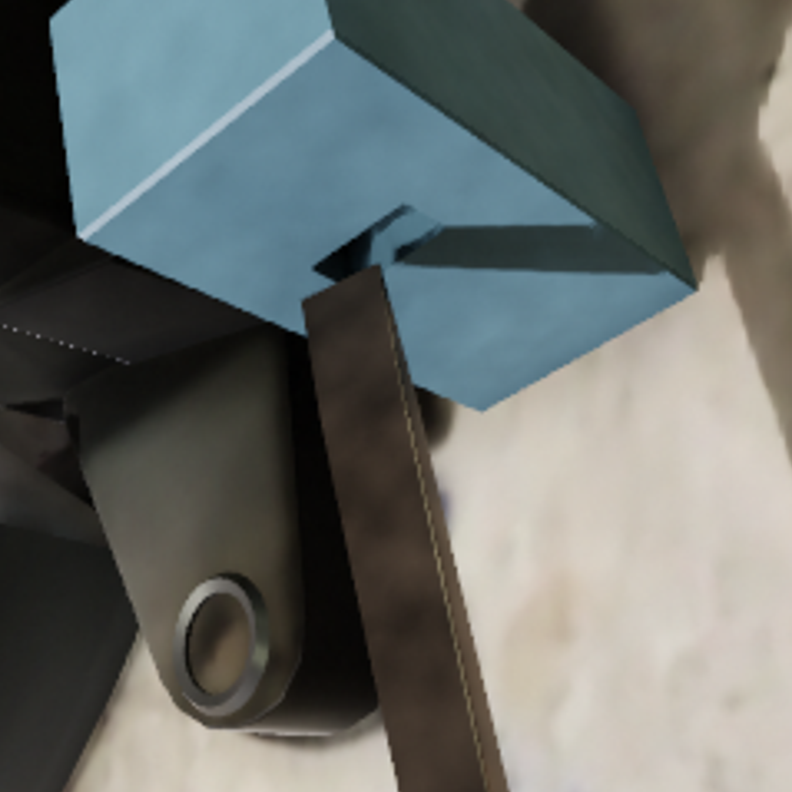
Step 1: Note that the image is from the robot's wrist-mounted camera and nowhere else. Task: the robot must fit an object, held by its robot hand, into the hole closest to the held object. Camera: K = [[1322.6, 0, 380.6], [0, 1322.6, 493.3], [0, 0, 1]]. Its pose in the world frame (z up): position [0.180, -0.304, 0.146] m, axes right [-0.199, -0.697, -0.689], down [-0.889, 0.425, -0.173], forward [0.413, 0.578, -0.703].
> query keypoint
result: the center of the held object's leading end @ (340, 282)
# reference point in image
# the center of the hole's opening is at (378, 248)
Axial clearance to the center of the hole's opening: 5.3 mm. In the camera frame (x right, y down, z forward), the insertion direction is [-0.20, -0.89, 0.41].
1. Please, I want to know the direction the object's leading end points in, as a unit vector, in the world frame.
[1.00, -0.01, 0.01]

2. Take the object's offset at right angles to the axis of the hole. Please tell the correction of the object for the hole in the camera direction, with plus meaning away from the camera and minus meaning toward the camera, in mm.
+3.1 mm

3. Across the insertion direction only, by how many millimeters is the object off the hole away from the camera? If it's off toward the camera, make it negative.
-3.1 mm

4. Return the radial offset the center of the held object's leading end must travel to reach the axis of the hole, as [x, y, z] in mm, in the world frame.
[0.0, -2.0, -5.5]

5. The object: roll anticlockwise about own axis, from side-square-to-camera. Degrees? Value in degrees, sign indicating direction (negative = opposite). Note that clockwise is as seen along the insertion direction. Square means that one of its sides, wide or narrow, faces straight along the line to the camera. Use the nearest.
23

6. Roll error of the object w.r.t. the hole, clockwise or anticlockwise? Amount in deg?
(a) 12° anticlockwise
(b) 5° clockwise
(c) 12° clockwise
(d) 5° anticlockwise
c

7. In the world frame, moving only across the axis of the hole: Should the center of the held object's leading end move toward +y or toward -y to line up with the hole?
-y

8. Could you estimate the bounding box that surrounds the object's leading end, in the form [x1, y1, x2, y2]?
[300, 262, 381, 302]

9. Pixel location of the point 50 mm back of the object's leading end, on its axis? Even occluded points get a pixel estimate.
(438, 721)

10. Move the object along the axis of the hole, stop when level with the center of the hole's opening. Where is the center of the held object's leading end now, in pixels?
(331, 243)

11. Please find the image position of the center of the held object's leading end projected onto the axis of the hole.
(387, 287)

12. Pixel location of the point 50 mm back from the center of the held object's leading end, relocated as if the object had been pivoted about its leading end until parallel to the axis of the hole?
(439, 720)

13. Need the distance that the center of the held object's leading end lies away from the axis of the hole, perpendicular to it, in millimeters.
5.9 mm
